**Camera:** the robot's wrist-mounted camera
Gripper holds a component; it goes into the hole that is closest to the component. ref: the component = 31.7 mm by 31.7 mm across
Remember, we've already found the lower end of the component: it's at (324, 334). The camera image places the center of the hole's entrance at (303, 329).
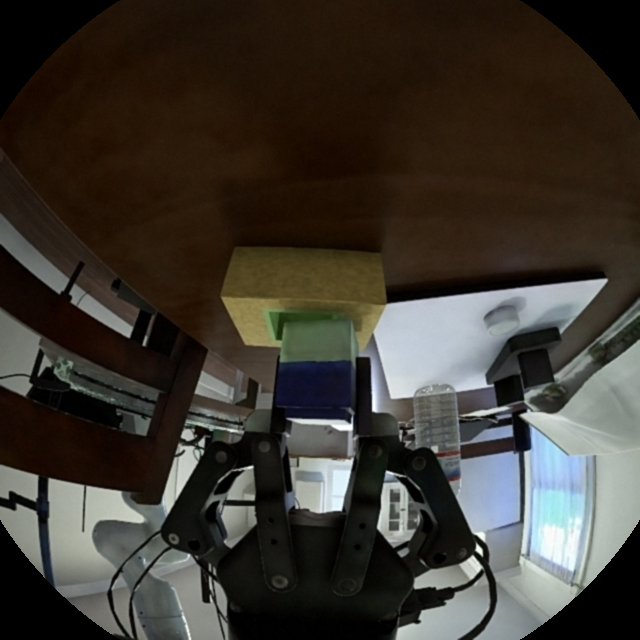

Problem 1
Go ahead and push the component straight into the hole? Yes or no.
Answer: No. Roll the component 16° clockwise, as seen from its back end. Shift the component 10.8 mm to the left and 5.1 mm away from the viewer. Then push it straight in.

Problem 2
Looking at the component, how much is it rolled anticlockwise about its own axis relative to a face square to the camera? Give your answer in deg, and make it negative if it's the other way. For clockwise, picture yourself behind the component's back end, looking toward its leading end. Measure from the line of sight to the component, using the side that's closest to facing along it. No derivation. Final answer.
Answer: +14

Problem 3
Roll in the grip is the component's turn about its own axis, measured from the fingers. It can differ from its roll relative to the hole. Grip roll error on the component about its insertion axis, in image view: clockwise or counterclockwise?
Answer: counterclockwise

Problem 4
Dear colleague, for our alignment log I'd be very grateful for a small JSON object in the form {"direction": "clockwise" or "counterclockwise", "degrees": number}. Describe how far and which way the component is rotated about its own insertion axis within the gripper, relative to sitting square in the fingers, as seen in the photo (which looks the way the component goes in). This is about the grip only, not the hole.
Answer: {"direction": "counterclockwise", "degrees": 12}

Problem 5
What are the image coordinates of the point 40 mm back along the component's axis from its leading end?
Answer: (320, 414)

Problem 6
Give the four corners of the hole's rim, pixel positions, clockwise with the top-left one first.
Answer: (268, 311), (337, 315), (332, 343), (275, 340)

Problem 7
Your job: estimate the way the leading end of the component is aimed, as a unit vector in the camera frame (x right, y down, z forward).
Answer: [0.05, -0.89, 0.46]

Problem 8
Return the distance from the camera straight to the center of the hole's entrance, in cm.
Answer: 13.8 cm

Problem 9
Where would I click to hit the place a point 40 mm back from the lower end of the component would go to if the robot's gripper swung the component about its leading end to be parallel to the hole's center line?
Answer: (321, 414)

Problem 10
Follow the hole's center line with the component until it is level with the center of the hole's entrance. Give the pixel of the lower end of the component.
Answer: (324, 325)

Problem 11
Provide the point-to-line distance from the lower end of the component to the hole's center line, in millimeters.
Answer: 12.0 mm
